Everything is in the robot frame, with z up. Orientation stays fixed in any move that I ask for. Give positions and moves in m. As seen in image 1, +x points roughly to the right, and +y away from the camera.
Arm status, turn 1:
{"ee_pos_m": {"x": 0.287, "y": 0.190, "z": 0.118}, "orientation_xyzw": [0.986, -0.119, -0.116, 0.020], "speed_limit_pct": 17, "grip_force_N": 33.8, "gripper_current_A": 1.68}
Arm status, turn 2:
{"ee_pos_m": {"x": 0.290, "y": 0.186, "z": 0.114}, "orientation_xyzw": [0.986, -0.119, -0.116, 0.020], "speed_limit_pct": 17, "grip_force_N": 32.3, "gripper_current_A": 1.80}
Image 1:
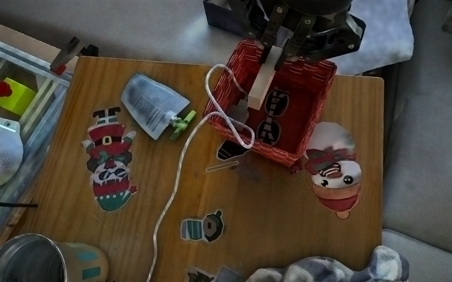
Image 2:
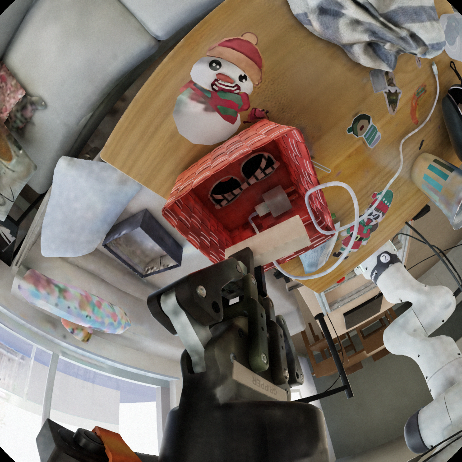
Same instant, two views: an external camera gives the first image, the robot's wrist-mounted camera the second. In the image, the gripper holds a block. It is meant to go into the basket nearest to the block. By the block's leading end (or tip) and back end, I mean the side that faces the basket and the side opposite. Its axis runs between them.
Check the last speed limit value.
17%
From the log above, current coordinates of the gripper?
{"x": 0.290, "y": 0.186, "z": 0.114}
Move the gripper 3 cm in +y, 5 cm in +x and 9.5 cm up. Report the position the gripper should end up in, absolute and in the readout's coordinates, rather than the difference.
{"x": 0.340, "y": 0.216, "z": 0.209}
